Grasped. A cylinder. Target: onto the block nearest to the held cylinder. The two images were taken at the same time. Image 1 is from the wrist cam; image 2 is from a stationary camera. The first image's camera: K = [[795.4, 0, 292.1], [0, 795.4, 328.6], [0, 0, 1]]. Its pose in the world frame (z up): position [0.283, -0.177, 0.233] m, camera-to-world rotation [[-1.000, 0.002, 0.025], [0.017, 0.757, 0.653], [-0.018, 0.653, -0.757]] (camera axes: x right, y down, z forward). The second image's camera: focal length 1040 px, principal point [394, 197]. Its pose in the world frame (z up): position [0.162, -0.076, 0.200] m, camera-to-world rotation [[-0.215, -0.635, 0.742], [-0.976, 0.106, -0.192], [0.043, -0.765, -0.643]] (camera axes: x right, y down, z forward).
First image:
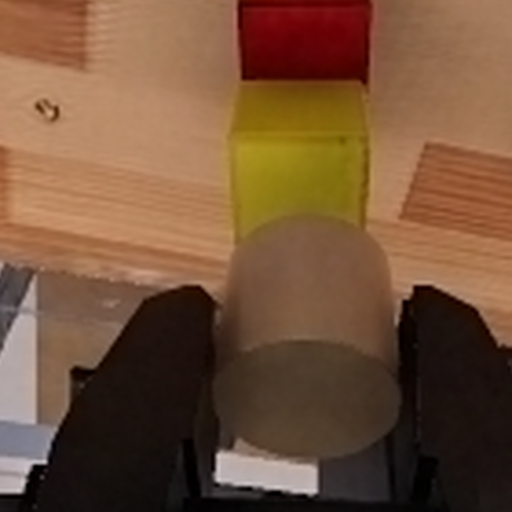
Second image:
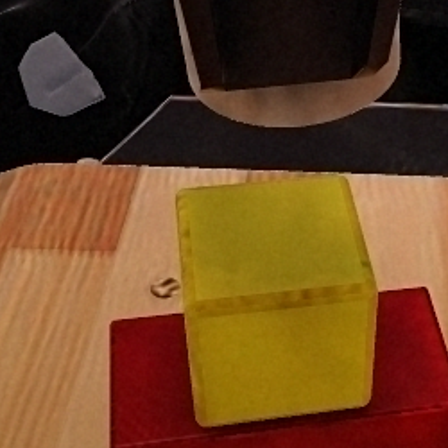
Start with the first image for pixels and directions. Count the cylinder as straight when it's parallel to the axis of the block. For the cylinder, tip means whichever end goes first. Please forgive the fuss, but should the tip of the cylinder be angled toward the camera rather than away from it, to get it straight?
No
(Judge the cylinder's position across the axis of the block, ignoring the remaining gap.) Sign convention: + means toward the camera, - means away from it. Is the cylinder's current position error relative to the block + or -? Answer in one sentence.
The error is +.
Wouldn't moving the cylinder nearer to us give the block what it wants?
No
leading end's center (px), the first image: [308, 278]
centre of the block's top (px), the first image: [298, 200]
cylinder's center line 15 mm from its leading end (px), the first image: [307, 338]
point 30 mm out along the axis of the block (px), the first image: [296, 288]
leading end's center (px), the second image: [295, 66]
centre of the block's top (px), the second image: [272, 232]
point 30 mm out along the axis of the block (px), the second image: [265, 73]
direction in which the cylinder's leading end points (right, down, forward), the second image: [0.03, 0.76, 0.65]
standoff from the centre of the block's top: 32.2 mm
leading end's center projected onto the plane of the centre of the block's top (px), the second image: [298, 239]
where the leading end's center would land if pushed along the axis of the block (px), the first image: [309, 184]
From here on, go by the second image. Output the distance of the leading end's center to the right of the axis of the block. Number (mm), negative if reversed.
4.2
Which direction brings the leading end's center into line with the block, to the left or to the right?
left
